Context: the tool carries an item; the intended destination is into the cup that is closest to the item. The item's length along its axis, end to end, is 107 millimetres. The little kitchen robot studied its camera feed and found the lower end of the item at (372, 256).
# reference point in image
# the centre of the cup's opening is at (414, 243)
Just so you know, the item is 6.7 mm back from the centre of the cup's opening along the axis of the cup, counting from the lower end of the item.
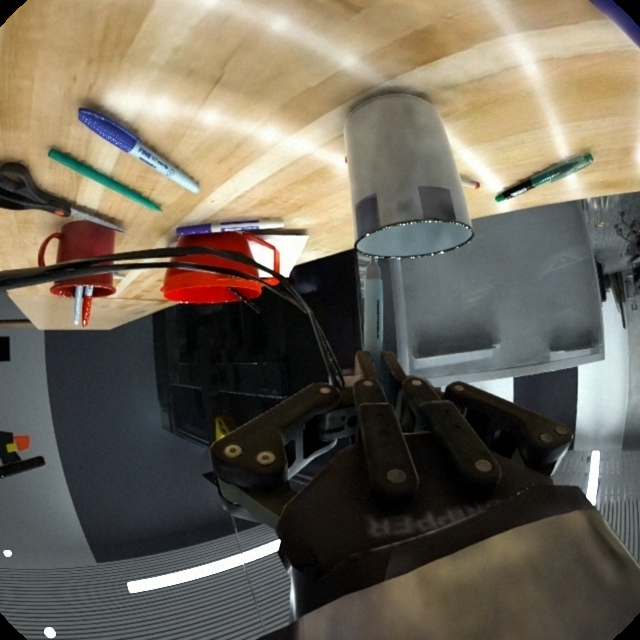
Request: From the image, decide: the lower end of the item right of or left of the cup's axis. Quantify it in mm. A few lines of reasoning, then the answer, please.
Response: Leading end at (372, 256), cup at (414, 243)
Gap along the axis ≈ 6.7 mm
Pushed straight in, it lands at (371, 245)
Its miss has a component of 43.0 px left
Scale that way ≈ 1.66 px/mm
Offset = 43.0 / 1.66 = 25.9 mm
Answer: Left, 25.9 mm
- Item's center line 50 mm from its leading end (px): (373, 341)
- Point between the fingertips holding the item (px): (372, 366)
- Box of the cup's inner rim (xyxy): [357, 221, 471, 258]
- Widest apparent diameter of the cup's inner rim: 116 px
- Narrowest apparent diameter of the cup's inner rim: 34 px
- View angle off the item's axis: 72 degrees
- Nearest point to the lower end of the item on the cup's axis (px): (416, 253)
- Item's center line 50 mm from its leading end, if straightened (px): (379, 341)
